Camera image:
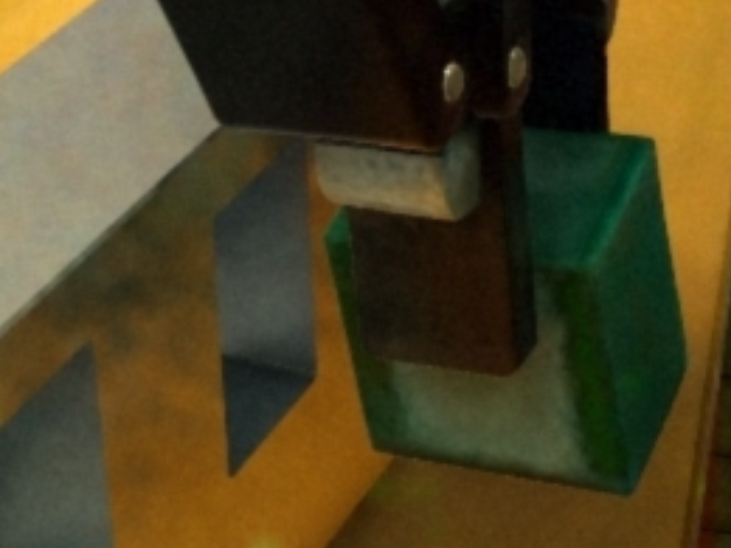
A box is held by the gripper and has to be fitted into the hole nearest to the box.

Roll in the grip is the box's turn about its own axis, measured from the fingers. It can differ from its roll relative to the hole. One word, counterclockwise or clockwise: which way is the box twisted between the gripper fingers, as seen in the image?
counterclockwise
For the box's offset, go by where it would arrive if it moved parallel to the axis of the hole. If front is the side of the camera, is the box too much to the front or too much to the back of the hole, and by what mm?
Too much to the back, 9 mm.
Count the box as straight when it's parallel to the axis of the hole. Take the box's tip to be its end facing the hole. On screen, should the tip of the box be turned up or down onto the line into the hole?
up
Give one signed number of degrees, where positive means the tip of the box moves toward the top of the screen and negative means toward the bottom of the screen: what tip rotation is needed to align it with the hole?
4
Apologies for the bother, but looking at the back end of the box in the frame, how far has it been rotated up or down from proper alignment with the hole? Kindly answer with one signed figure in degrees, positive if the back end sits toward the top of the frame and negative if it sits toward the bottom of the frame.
+4°
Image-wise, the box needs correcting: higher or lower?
Lower
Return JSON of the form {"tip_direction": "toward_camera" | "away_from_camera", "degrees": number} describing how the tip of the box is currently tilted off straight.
{"tip_direction": "away_from_camera", "degrees": 2}
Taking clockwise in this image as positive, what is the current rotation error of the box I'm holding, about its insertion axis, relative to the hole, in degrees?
-12°
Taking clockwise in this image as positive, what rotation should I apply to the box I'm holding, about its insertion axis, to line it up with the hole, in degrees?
+12°
